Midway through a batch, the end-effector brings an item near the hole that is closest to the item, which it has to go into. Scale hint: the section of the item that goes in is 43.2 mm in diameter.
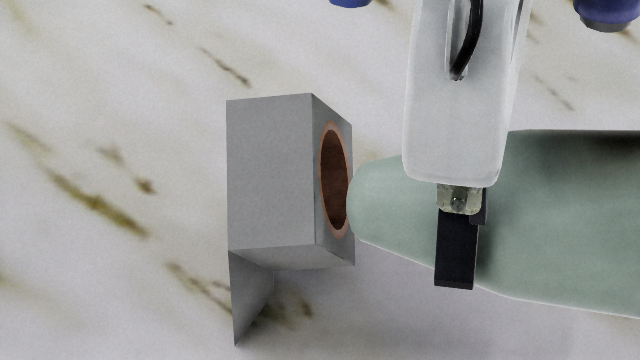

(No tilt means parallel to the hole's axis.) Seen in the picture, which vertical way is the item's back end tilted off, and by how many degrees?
Down, 8.8°

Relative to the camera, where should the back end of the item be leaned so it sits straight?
Toward the camera

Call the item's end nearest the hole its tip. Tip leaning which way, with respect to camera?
Toward the camera.

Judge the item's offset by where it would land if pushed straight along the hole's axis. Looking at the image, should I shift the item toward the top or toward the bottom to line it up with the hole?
Shift it toward the top of the image.

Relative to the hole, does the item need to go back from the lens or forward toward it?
Back from the lens, 13.8 mm.

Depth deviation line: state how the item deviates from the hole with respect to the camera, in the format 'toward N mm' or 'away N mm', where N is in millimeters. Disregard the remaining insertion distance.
toward 13.8 mm

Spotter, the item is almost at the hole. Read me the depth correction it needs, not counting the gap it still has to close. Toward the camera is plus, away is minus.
-13.8 mm
